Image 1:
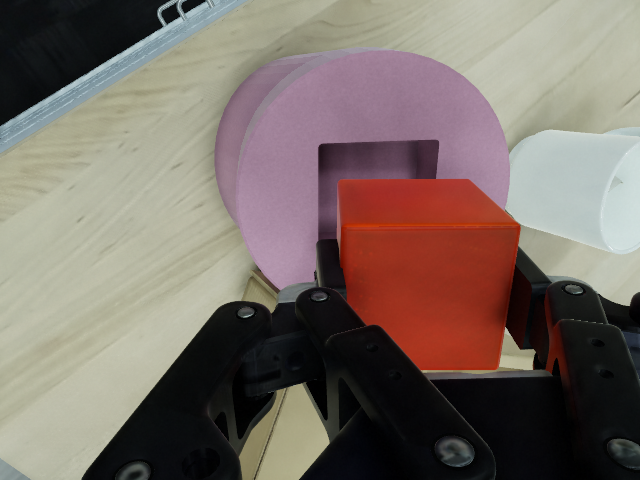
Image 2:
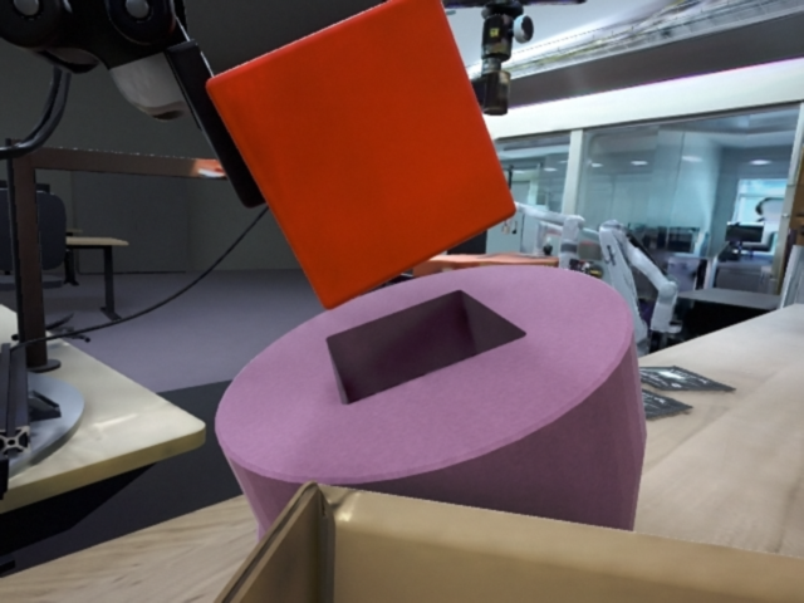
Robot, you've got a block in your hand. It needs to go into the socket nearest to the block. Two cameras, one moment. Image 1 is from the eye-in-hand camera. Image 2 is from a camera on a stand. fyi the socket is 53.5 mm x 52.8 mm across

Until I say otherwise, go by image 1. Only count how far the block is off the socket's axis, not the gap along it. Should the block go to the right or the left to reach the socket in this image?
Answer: The left
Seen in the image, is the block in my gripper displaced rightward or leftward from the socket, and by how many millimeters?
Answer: Rightward, 3 mm
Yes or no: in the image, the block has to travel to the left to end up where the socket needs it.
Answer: Yes
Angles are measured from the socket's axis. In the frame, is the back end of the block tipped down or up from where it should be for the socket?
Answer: up
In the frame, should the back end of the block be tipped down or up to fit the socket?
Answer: down
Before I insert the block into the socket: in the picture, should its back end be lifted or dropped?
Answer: Dropped
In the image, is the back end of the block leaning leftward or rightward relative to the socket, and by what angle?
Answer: Leftward, 8°
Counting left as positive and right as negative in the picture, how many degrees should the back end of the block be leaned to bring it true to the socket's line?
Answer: -8°
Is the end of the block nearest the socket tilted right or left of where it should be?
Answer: right
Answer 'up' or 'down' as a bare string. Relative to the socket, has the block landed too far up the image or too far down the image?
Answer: down
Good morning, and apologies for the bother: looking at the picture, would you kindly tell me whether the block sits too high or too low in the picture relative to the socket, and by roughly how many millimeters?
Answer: Too low, by 7 mm
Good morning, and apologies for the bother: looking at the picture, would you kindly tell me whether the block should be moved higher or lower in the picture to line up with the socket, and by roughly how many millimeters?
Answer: Higher, by 7 mm
